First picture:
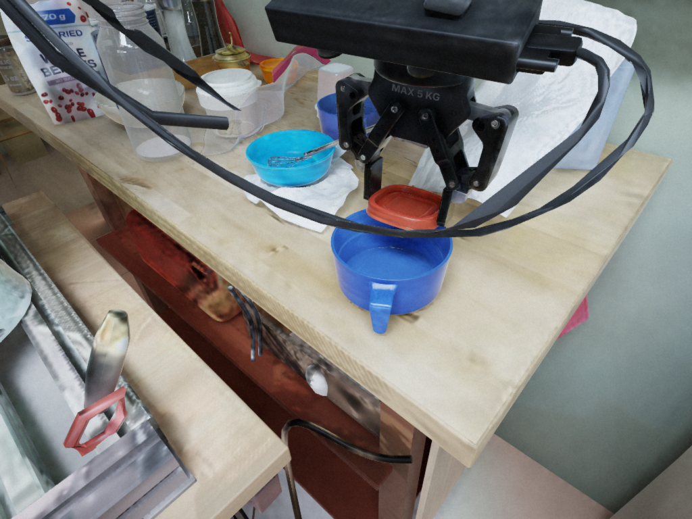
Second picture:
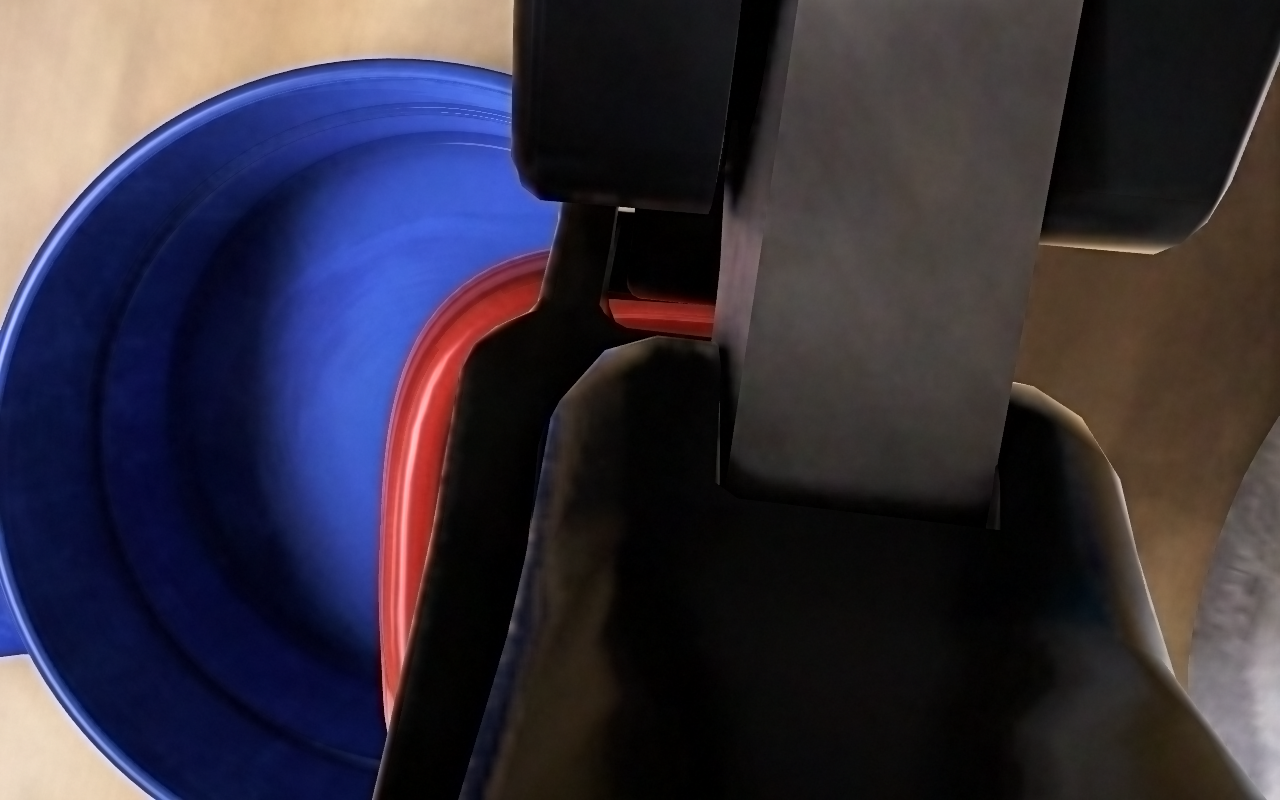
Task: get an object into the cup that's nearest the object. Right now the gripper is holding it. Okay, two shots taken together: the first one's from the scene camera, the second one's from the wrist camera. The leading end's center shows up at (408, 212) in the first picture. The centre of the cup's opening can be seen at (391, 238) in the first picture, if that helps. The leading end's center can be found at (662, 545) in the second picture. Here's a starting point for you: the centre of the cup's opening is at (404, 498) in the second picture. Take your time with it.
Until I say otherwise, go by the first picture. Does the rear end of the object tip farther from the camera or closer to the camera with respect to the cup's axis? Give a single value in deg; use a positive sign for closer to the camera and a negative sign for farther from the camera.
-7

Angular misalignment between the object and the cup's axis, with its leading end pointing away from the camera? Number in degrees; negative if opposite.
-7

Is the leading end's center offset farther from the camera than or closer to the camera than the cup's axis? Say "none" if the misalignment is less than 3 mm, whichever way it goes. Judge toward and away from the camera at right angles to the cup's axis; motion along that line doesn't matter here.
Farther

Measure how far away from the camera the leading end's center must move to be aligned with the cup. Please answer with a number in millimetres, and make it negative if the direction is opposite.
-29.5

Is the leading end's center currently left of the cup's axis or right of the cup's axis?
Right

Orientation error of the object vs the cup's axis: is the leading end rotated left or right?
Left

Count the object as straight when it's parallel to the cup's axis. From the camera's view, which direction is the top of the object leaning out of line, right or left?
Right
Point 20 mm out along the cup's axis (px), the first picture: (391, 220)
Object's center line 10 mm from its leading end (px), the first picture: (409, 202)
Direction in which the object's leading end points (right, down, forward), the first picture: [-0.07, 0.83, 0.56]
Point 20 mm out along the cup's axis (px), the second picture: (371, 544)
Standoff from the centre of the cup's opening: 9.1 mm
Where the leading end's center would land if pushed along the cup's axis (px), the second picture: (662, 524)
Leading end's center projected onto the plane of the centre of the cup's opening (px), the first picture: (407, 220)
